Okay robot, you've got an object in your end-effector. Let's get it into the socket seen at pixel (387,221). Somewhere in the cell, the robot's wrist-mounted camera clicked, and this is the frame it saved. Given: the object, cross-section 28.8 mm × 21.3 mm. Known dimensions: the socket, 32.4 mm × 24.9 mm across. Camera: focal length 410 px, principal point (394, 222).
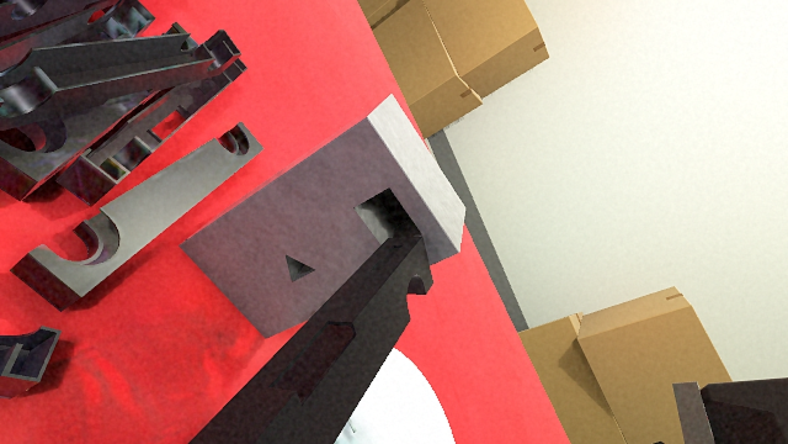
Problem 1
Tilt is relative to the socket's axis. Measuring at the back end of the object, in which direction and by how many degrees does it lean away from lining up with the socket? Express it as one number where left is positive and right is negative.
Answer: +12°

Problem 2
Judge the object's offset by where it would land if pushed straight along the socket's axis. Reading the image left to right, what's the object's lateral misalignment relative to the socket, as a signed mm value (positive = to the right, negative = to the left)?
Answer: +20 mm

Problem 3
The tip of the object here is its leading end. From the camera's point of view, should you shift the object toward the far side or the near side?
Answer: The near side

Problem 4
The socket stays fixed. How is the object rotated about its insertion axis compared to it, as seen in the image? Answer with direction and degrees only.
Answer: clockwise 19 degrees
